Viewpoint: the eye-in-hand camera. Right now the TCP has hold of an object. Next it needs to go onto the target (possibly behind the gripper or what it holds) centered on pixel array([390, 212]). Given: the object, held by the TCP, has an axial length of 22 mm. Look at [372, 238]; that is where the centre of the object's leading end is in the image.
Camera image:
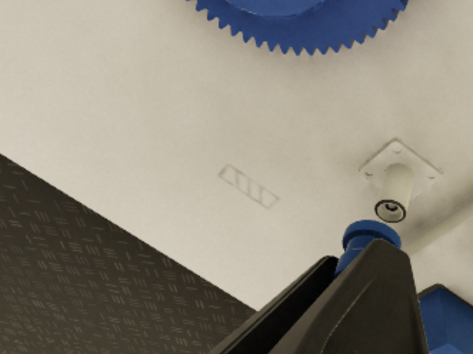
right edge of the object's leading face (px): [401, 246]
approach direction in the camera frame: [0.22, -0.61, 0.76]
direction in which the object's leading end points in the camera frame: [0.22, -0.61, 0.76]
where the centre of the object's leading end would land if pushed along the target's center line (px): [379, 214]
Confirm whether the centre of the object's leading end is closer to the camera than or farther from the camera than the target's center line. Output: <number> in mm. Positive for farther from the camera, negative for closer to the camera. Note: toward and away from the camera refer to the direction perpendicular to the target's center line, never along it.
1.7
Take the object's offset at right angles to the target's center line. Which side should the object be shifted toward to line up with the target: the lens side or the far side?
the lens side
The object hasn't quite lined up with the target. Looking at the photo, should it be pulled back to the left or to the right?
It should be pulled back to the right.
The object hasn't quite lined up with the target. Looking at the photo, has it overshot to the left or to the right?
It has overshot to the left.
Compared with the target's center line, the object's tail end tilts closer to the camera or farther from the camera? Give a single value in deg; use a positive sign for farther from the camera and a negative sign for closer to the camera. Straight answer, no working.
0
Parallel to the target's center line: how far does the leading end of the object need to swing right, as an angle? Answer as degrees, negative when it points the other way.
0
